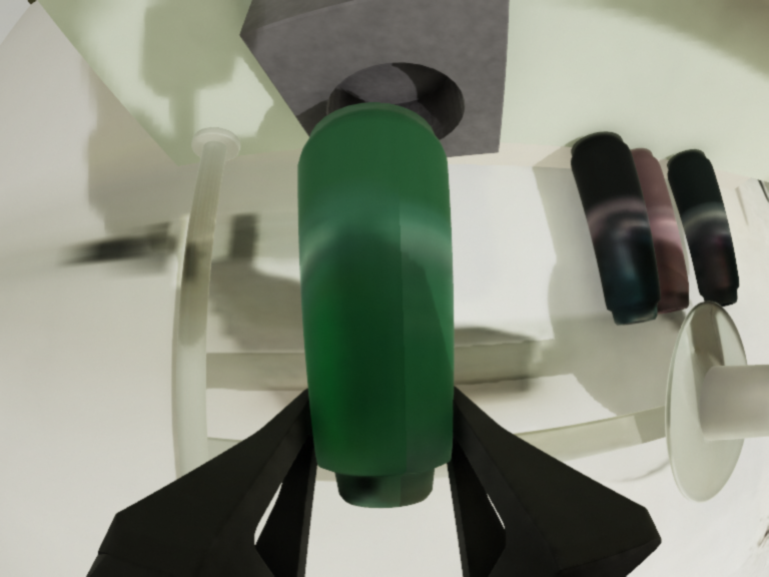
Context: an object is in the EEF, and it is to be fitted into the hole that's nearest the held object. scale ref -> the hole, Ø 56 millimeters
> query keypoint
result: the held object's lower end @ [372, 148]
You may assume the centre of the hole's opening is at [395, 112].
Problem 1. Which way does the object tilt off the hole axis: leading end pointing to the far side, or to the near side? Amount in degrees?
4.7° to the far side
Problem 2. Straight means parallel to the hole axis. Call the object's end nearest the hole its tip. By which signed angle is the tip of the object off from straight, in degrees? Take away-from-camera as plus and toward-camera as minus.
+4.7°
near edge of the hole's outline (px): [395, 62]
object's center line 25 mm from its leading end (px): [373, 203]
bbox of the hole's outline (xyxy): [326, 62, 464, 151]
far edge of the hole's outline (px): [396, 151]
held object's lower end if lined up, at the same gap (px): [398, 147]
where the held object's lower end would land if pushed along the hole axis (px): [371, 113]
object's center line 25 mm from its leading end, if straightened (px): [373, 206]
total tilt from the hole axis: 4.8°
